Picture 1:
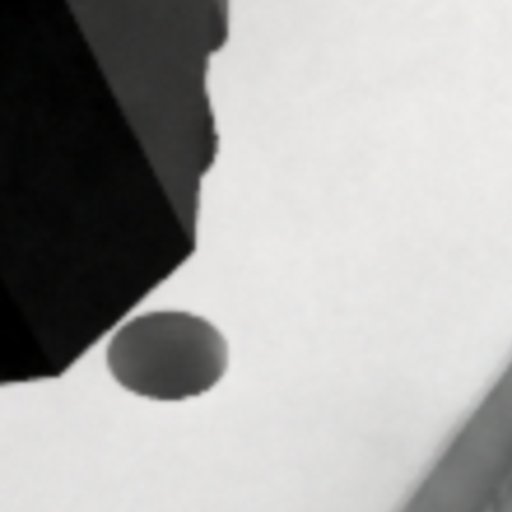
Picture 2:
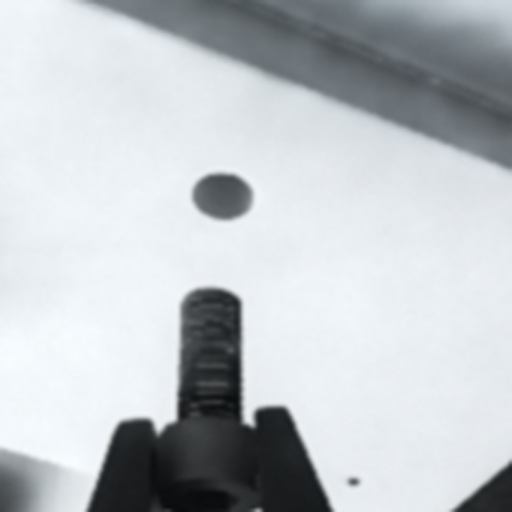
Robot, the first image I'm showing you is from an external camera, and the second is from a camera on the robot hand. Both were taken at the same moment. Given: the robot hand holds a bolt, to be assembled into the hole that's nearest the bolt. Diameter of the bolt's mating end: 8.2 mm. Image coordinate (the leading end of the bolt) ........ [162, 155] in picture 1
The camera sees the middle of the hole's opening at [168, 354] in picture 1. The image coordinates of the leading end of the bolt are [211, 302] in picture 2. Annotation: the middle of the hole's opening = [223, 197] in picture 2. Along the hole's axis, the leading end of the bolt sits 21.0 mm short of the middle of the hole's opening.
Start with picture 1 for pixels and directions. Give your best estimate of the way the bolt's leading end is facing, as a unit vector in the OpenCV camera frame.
[0.03, 0.59, 0.81]
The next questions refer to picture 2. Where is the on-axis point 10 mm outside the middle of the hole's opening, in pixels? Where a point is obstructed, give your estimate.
[217, 245]
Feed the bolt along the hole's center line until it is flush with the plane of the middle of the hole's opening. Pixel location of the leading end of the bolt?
[223, 197]
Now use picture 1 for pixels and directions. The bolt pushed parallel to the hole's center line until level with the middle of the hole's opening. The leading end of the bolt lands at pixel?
[168, 355]
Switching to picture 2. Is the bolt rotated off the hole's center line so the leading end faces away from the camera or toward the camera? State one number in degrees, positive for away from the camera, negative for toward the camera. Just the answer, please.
-7
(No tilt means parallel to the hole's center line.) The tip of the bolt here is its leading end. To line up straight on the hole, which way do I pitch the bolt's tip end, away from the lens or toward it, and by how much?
Away from the lens, 7°
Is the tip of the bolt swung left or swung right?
It's swung left.
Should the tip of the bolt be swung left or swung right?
It should be swung right.
